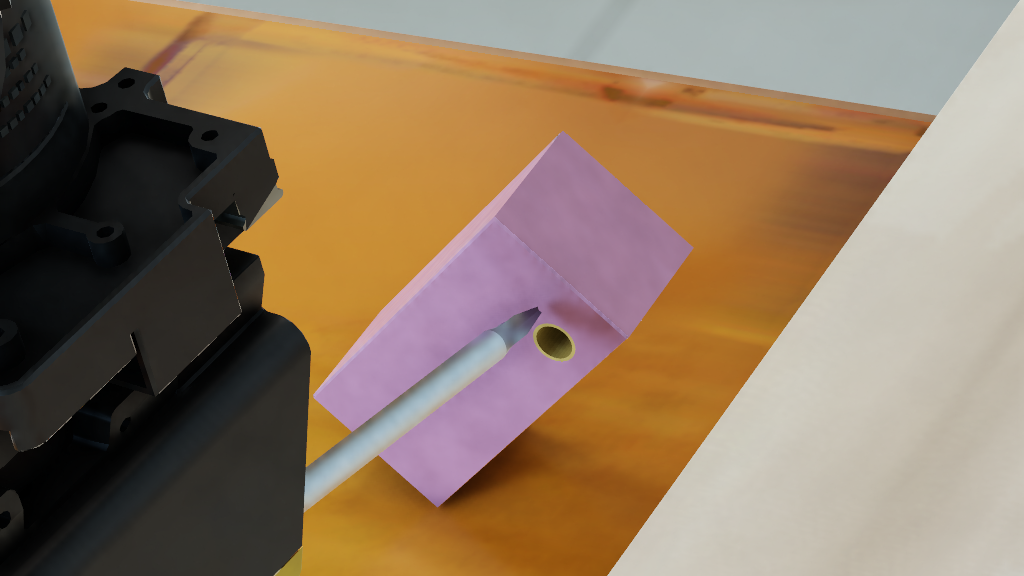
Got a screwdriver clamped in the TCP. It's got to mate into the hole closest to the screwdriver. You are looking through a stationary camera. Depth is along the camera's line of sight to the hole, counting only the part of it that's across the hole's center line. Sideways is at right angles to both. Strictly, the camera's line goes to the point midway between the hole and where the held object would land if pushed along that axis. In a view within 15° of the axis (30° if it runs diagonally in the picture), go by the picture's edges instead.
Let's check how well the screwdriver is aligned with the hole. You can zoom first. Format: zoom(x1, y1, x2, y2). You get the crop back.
zoom(370, 150, 610, 390)
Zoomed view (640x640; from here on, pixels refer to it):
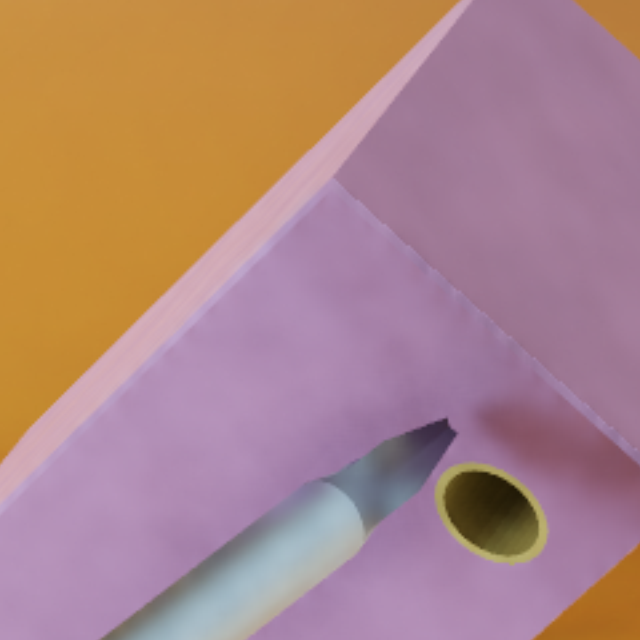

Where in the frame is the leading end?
(446, 428)

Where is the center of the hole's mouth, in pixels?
(491, 513)

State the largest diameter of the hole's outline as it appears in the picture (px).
106 px

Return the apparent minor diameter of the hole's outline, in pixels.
72 px

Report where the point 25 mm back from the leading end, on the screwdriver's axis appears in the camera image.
(216, 605)

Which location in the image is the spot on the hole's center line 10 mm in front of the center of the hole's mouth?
(423, 604)

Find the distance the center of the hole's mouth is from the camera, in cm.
67.8 cm

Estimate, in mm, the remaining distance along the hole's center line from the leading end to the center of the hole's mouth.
2 mm

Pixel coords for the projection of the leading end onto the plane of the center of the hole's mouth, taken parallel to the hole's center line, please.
(461, 409)

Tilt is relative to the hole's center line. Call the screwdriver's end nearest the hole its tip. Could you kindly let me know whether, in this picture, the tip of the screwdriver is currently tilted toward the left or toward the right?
The tip is tilted toward the right.

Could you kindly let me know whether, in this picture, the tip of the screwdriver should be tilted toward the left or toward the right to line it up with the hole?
The tip should be tilted toward the left.

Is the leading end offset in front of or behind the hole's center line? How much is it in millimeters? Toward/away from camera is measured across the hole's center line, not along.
in front, 6 mm

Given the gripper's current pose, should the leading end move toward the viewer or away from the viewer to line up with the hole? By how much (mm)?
away, 6 mm
